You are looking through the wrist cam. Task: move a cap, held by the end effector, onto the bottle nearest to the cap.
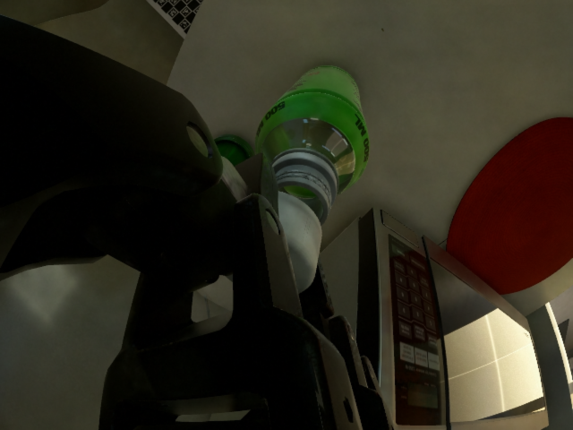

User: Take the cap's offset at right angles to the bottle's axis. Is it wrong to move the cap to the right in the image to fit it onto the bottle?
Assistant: No

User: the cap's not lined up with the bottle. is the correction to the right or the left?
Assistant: to the right

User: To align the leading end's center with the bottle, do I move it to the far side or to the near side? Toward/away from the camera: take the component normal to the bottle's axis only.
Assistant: Far side

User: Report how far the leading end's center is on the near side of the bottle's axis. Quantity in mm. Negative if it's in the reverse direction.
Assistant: 4.9

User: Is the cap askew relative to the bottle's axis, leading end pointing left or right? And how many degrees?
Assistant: 0 degrees

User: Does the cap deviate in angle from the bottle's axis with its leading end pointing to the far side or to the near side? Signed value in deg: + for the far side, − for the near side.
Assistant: 0

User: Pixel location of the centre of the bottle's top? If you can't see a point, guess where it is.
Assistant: [295, 209]

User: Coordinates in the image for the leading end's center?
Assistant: [275, 227]

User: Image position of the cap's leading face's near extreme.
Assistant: [286, 190]

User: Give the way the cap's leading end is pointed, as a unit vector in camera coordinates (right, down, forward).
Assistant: [0.21, -0.63, 0.75]

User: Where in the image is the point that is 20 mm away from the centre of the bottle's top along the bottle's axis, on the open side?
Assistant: [284, 246]

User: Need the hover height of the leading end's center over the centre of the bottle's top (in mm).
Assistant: 17.8 mm

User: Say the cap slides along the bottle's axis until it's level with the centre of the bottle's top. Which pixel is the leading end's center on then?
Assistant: [286, 195]

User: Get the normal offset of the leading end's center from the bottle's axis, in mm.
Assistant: 6.8 mm
